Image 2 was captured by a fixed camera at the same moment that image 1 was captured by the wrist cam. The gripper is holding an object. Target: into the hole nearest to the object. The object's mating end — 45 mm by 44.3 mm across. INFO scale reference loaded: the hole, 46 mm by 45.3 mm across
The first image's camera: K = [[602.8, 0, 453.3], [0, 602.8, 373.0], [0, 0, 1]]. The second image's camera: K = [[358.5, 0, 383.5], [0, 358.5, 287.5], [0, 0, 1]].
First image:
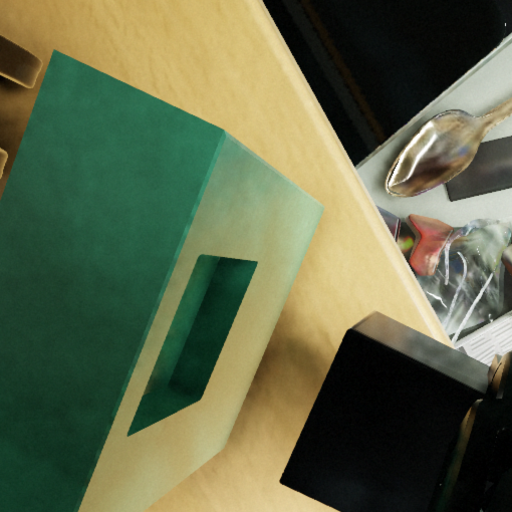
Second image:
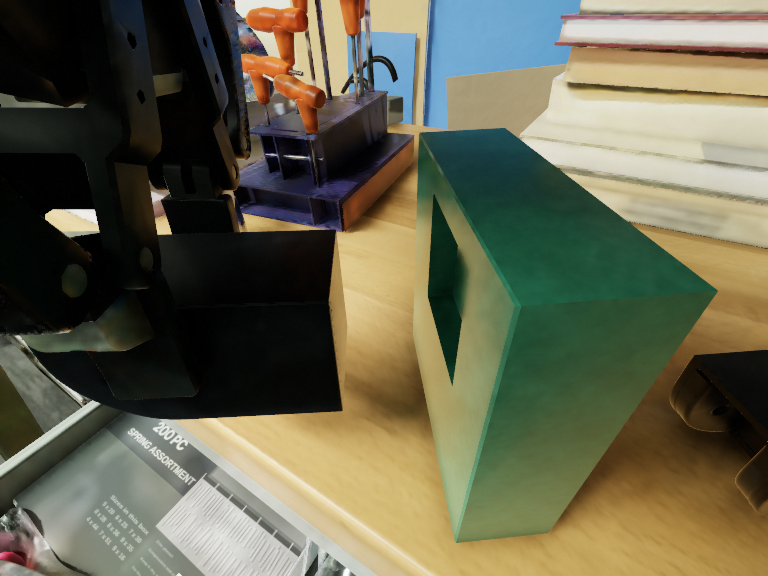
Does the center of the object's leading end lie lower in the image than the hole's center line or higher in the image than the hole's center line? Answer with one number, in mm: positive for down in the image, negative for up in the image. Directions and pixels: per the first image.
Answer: -1.9

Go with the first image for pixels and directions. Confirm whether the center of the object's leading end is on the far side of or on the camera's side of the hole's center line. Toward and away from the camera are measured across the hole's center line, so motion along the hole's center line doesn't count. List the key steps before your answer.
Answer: The first image: leading end at (329, 386), hole at (200, 338)
The second image: leading end at (340, 316), hole at (442, 287)
Let g be the gap along the axis, d the offset away from the first image's camera, and s the offset downward in the first image
s ≈ -1.9 mm
In the first image it looks 35.6 mm out along the axis: 0.96 g + 0.29 d = 35.6
In the second image it looks 7.3 mm across the axis (down is positive): 0.62 d - 0.78 s = 7.3
Solving: g = 34.2 mm, d = 9.4 mm
=> far side

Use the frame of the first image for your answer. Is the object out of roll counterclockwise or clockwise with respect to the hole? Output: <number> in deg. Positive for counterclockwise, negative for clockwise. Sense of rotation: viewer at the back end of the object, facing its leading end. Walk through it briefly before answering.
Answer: Across its leading end, its midline runs from (298, 453) to (361, 316)
Matched to the hole, that would run from (297, 455) to (362, 315)
So it's rolled about 4° counterclockwise
=> +4

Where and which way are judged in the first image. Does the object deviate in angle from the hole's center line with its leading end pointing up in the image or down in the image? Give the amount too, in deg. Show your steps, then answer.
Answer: Leading end at (329, 386)
30 mm back along its center line: (425, 431)
If it were straight, that would be at (426, 429)
The difference has a component of 2.5 px down in the image
At about 3.52 px/mm, that's 2.5 / 3.52 = 0.7 mm
Its back end leans asin(0.7 / 30) = 1° that way, so its leading end points up in the image
=> 1° up
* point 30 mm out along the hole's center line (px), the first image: (308, 385)
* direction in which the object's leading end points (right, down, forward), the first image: [-0.90, -0.43, -0.09]
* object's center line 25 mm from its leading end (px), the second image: (266, 320)
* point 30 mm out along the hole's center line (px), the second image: (351, 293)
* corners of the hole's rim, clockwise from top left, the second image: (433, 192), (469, 269), (452, 387), (427, 297)
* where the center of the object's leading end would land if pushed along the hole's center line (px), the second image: (440, 308)
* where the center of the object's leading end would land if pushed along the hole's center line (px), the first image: (213, 336)
